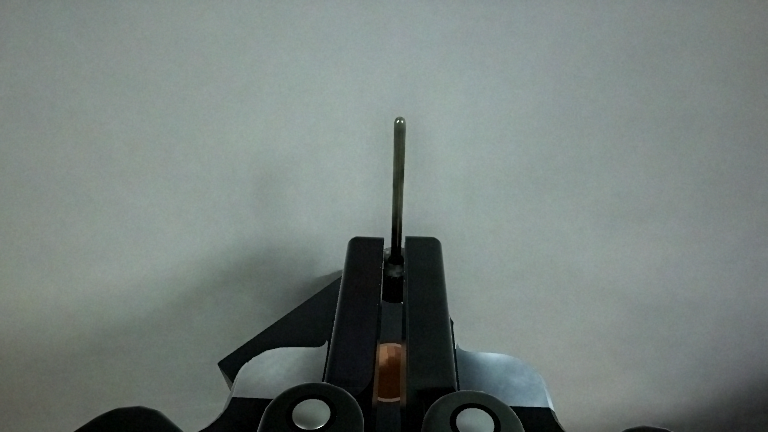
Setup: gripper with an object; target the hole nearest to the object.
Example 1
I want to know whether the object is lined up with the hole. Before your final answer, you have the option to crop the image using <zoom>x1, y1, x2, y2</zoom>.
<zoom>280, 130, 580, 430</zoom>
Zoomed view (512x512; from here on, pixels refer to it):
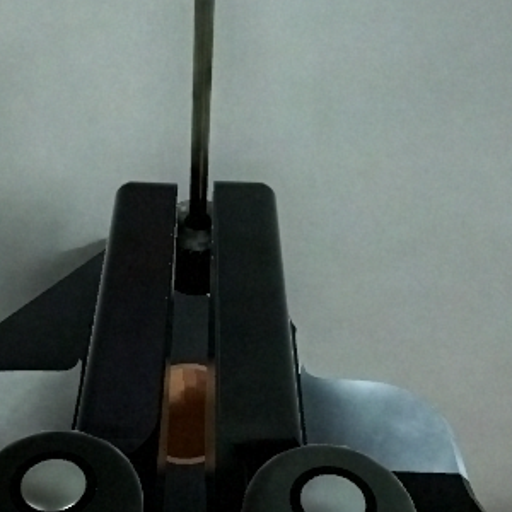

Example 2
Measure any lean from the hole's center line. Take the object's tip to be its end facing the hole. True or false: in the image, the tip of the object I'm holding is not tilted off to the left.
False

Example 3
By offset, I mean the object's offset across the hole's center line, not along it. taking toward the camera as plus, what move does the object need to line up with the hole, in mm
+7.9 mm

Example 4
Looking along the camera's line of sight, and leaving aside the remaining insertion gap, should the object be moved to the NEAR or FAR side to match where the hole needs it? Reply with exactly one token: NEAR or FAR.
NEAR

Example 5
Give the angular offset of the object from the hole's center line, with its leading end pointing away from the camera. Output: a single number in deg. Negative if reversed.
-1.6

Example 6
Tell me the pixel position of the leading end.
(196,270)

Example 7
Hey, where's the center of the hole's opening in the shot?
(186,411)

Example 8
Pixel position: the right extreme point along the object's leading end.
(230,269)

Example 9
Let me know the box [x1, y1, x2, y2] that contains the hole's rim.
[136, 368, 236, 458]

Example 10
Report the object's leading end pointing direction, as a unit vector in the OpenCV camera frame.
[-0.01, 0.73, 0.68]

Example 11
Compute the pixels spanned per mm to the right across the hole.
8.4

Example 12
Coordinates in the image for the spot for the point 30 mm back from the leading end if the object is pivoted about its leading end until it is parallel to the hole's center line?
(183,66)

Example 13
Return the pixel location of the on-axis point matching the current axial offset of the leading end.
(179,330)

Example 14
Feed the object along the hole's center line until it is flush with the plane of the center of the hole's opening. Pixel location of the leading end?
(201,354)
